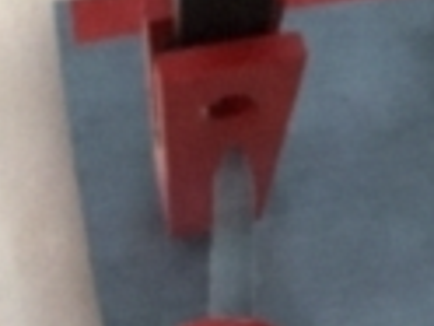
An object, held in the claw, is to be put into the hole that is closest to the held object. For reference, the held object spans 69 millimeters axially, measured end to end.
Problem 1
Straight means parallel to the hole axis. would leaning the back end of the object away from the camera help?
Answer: yes
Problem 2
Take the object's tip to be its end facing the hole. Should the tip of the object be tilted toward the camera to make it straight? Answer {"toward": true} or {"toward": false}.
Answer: {"toward": true}
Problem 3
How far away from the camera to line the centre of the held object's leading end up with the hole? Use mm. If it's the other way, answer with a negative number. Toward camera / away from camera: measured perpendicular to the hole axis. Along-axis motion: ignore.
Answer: -5
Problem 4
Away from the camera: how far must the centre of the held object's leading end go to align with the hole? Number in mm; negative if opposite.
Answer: -5
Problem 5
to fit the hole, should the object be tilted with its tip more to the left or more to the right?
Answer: left
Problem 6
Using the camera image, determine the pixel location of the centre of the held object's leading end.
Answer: (235, 148)
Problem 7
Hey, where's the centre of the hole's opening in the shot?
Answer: (231, 110)
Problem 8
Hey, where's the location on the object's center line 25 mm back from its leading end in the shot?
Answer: (232, 286)
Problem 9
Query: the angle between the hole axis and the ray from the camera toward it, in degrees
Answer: 62°
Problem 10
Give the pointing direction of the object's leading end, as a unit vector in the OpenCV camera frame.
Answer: [0.02, -0.70, 0.71]
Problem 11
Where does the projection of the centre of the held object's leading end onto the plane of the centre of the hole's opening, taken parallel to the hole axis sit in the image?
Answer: (229, 127)
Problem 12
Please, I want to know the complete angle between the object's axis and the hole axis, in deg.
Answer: 21°
